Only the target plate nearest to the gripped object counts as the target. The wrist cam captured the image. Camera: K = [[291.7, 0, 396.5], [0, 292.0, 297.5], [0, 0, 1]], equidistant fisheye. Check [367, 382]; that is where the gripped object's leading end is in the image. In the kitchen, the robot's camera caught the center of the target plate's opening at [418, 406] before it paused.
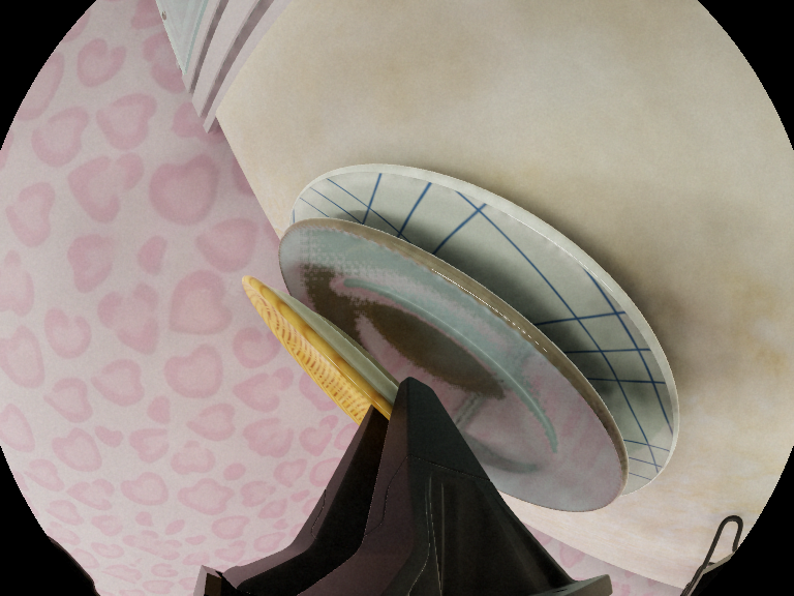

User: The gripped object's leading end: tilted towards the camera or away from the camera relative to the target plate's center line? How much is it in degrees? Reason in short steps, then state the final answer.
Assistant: If it were straight, the gripped object would be seen about 80° from end-on
It's seen about 80° from end-on
Its rear end leans 80 - 80 = 0°
Answer: 0 degrees
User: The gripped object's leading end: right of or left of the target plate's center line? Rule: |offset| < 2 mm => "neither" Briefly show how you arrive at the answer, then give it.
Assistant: Leading end at [367, 382], target plate at [418, 406]
Gap along the axis ≈ 6.9 mm
Pushed straight in, it lands at [375, 374]
Its miss has a component of 53.5 px left
Scale that way ≈ 1.74 px/mm
Offset = 53.5 / 1.74 = 30.7 mm
Answer: Left
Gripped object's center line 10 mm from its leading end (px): [355, 394]
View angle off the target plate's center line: 77 degrees
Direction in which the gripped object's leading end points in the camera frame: [0.66, -0.62, 0.43]
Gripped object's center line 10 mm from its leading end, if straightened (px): [355, 394]
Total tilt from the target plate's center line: 0 degrees
